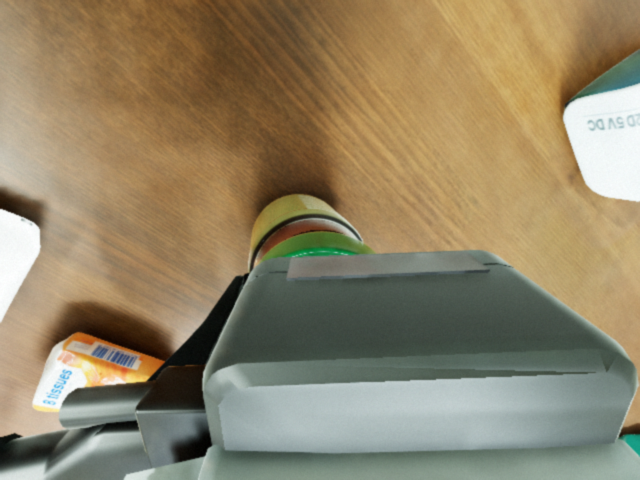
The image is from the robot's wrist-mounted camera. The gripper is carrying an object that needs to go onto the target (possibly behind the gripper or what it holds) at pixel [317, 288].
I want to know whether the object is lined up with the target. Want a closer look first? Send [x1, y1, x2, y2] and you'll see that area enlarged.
[190, 150, 460, 420]
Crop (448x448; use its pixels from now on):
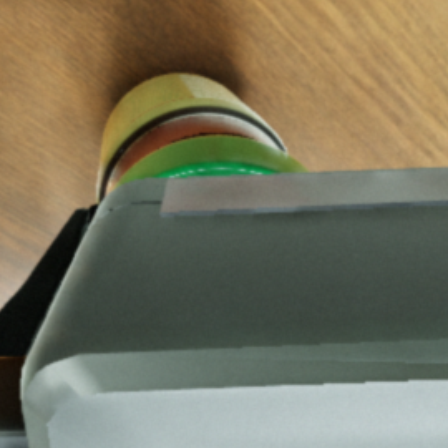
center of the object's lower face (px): (217, 251)
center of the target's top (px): (211, 230)
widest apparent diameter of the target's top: 206 px
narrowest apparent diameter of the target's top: 181 px
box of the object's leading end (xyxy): [94, 134, 339, 350]
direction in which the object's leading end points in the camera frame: [-0.02, -0.34, 0.94]
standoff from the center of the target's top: 9.6 mm
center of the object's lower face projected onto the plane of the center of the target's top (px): (211, 234)
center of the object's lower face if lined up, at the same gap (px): (218, 246)
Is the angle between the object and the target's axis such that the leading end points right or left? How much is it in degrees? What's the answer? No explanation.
right, 9 deg
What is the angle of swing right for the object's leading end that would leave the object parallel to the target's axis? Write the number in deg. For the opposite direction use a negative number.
-9
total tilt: 10 deg
